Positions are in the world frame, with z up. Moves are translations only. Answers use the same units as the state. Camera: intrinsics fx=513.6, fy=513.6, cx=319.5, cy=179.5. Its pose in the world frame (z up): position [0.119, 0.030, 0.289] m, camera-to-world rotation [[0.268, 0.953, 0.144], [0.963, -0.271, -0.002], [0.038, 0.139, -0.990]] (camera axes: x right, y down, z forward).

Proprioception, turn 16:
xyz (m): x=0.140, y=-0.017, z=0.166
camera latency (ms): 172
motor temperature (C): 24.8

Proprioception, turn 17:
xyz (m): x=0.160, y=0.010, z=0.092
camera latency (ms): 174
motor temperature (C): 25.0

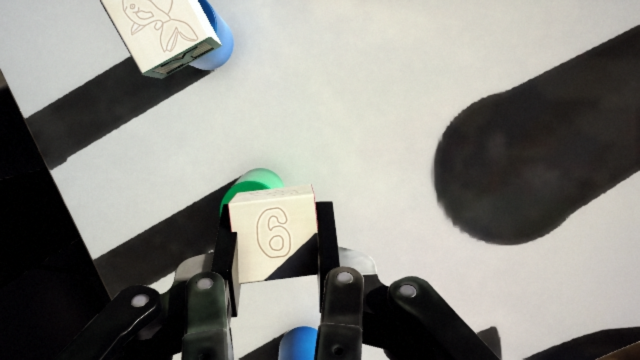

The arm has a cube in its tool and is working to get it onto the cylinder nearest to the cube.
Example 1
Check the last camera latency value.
174 ms
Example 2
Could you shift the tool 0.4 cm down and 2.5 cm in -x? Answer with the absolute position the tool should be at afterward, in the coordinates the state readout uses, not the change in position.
x=0.135, y=0.010, z=0.088
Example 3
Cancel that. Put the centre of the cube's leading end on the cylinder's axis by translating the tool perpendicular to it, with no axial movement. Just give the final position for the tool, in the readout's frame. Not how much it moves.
x=0.156, y=-0.003, z=0.092
